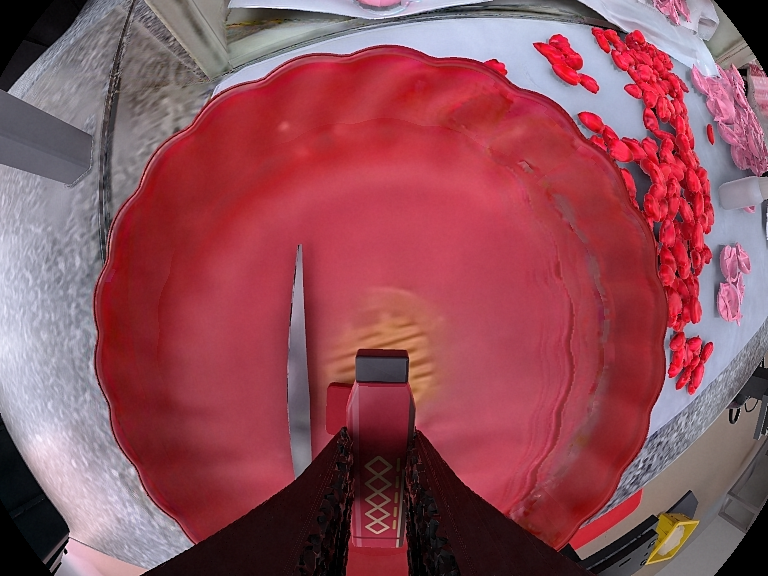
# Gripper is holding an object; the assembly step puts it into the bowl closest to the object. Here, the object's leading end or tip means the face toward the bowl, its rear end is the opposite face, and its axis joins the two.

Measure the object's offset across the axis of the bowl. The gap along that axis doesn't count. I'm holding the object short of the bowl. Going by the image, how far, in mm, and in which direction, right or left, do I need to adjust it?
2.0 mm, right

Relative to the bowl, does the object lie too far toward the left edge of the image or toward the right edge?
It lies too far toward the left edge.

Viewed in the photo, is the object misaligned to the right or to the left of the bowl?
Left

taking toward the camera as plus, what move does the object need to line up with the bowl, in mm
+15.5 mm

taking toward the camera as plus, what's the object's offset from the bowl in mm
-15.5 mm

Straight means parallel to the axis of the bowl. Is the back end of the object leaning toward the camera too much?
No

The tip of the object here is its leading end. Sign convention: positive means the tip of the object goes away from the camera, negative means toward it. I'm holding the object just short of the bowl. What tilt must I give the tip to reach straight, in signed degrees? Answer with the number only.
4
